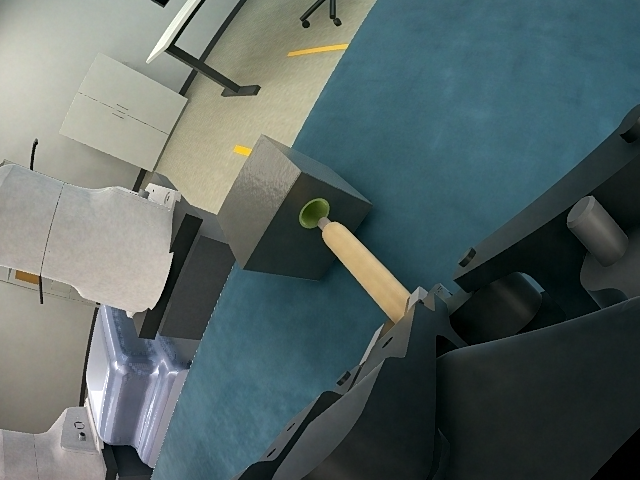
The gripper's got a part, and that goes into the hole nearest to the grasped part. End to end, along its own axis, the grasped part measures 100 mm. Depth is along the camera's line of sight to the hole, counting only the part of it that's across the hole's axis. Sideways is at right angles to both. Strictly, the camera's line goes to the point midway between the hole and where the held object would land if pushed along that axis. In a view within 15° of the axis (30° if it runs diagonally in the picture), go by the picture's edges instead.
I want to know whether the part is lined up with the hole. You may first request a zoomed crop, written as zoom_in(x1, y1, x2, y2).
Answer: zoom_in(290, 190, 420, 320)
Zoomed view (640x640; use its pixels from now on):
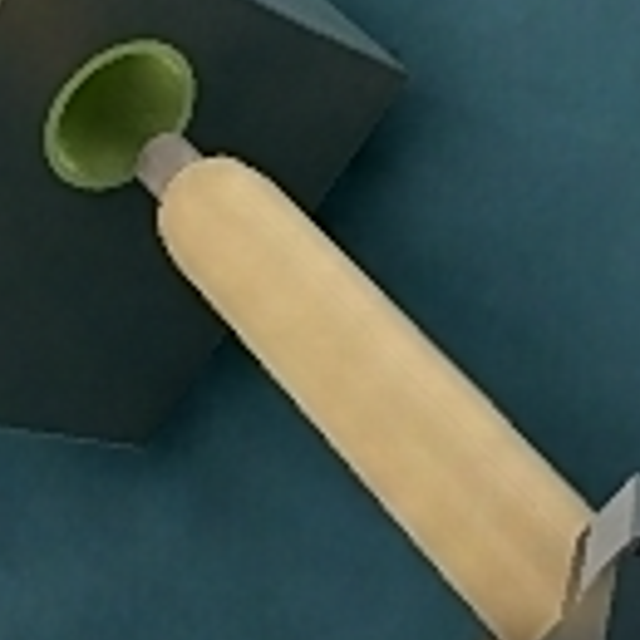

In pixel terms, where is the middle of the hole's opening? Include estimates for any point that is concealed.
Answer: x=121, y=117

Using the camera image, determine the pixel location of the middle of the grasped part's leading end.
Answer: x=156, y=151

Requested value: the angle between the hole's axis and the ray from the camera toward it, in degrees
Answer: 45.9 deg

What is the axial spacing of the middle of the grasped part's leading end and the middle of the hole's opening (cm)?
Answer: 0.46 cm

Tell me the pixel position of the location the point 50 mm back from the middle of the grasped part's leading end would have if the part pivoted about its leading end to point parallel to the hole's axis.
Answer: x=452, y=482

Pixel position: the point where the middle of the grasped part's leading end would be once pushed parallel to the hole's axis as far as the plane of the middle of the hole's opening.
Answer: x=134, y=127

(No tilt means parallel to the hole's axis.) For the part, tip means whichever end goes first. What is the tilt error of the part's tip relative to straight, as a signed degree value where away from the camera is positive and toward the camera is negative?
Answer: -3.8°

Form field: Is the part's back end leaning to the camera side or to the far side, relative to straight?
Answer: The back end leans 3.8° to the far side.

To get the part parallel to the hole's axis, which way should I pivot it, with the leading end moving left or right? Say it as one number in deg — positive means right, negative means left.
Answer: 0.7

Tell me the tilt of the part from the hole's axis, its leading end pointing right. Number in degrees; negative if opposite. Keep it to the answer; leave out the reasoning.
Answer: -0.7

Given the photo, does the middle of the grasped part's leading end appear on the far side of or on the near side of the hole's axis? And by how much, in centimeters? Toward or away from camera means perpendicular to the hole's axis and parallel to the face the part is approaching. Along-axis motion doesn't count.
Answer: Far side, 0.24 cm

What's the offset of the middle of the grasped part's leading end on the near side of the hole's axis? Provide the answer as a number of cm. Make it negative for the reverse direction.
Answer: -0.24

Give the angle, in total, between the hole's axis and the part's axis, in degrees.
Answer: 3.9 deg
